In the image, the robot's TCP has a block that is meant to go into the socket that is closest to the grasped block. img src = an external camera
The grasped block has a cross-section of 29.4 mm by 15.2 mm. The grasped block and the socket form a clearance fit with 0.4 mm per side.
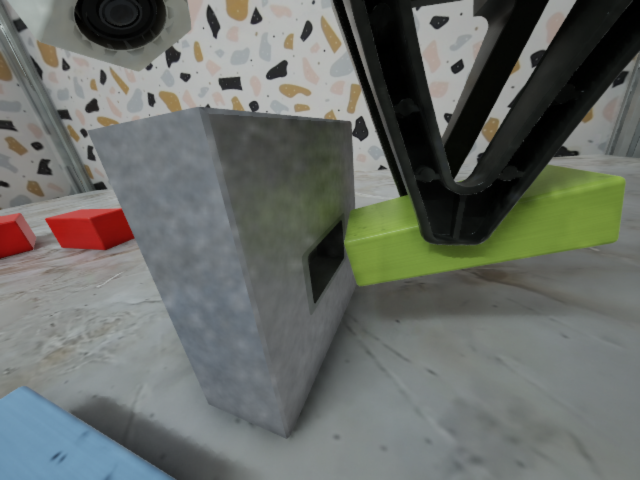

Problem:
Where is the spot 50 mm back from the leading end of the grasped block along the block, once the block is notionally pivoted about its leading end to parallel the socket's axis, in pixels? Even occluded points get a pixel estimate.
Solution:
(549, 257)

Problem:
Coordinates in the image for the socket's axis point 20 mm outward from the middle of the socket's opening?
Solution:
(393, 262)

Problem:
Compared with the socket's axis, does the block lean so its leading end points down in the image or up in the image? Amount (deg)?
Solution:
Down, 17 degrees

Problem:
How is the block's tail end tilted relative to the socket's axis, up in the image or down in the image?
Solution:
Up

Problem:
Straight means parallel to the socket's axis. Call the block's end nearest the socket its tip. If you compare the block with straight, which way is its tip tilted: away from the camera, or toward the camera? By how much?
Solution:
Toward the camera, 5 degrees

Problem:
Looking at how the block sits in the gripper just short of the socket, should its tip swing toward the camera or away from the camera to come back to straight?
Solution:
Its tip should swing 5° away from the camera.

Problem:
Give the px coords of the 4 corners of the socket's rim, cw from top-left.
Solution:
(341, 218), (344, 257), (314, 305), (307, 256)

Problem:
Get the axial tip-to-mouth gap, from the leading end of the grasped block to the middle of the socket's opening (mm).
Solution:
6 mm

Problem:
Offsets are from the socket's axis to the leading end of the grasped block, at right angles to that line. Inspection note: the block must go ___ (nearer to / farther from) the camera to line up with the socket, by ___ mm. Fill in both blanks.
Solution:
Nearer to, 3 mm

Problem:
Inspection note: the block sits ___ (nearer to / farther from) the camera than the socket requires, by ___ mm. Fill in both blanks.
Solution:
Farther from, 3 mm

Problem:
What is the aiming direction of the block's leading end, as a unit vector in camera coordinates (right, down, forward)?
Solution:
[-0.93, 0.22, 0.28]

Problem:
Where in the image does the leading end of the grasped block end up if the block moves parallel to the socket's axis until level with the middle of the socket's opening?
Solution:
(334, 242)

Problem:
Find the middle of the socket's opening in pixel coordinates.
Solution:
(329, 256)

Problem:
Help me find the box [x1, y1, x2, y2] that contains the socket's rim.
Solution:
[307, 218, 344, 305]
